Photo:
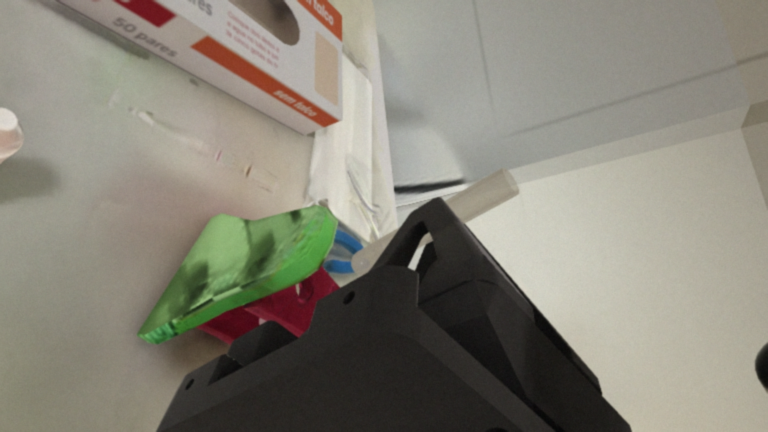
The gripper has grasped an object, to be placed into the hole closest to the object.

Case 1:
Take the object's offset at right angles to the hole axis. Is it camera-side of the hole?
Yes.
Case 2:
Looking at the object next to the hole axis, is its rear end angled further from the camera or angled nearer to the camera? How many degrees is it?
Nearer, 3°
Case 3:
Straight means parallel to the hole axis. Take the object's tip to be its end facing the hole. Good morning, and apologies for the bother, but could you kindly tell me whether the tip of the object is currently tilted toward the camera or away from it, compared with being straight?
Away
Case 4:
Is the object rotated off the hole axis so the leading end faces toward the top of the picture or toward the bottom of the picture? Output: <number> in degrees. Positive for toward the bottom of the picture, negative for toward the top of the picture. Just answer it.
15
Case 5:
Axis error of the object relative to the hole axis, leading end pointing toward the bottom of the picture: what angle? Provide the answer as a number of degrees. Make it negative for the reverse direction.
15
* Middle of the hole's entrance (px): (305, 285)
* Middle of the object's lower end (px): (354, 267)
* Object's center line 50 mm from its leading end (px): (450, 214)
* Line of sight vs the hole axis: 49°
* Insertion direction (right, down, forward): [-0.85, 0.21, 0.49]
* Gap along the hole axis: 37.0 mm
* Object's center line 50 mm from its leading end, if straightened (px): (463, 246)
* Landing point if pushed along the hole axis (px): (290, 280)
